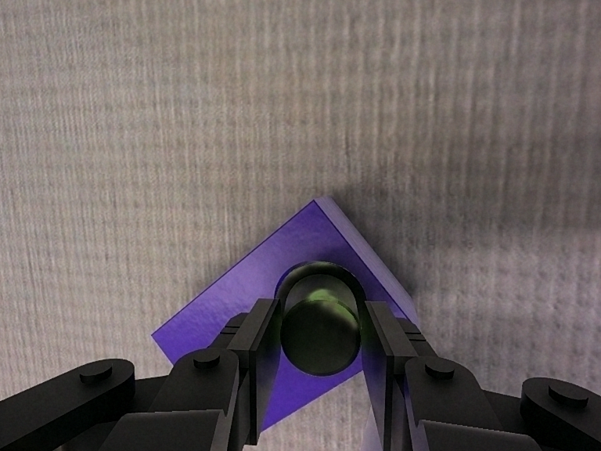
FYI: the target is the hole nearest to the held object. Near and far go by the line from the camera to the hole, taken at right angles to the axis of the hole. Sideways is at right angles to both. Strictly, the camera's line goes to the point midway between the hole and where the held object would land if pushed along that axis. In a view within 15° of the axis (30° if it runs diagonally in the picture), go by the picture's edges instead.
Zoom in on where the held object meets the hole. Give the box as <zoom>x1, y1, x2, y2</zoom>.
<zoom>210, 170, 440, 400</zoom>
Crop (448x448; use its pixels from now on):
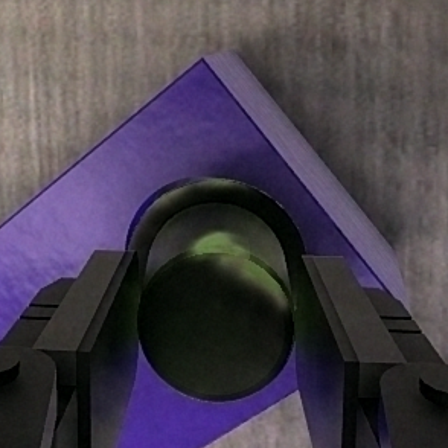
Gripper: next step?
Tilt the held object's back end 8° to the left and 8° away from the viewer, pivoting on its leading end. Move the held object 2 mm to the left and 6 mm away from the viewer. Then guide it straight in.
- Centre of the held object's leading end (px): (216,266)
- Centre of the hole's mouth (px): (207,260)
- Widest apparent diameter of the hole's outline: 176 px
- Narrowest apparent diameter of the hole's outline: 160 px
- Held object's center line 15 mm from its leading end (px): (216,295)
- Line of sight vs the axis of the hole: 24°
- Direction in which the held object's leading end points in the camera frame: [0.06, -0.07, 1.00]
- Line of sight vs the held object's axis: 18°
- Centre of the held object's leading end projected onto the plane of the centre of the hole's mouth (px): (227,243)
